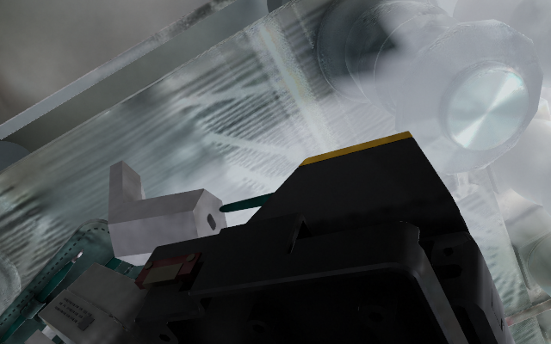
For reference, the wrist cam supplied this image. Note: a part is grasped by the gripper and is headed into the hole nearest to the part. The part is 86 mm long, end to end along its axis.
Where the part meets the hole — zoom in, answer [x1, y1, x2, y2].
[180, 160, 280, 260]
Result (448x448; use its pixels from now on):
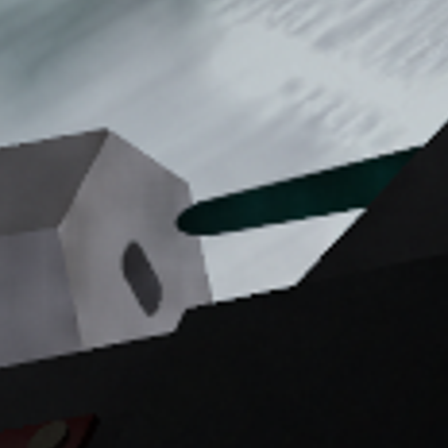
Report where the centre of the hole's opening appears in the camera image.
[142, 279]
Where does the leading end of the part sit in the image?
[181, 224]
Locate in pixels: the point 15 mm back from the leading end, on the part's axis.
[309, 195]
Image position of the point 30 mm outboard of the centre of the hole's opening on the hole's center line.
[440, 233]
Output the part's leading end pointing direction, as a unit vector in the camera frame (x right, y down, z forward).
[-0.82, 0.21, 0.53]
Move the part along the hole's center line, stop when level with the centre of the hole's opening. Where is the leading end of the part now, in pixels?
[172, 225]
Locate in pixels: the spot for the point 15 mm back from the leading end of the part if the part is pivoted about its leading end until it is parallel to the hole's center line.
[323, 201]
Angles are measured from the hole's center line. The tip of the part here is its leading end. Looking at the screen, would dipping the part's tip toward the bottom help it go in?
No
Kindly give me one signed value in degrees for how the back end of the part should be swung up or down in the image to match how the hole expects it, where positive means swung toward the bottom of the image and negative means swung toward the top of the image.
+2°
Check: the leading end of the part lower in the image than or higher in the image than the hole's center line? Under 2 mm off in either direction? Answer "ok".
higher
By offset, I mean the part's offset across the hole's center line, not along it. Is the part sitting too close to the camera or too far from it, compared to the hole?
Too far
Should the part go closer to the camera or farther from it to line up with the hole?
Closer
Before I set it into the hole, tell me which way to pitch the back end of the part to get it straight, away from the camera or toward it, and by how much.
Away from the camera by 9°
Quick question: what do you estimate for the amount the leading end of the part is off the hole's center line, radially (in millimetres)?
8.2 mm
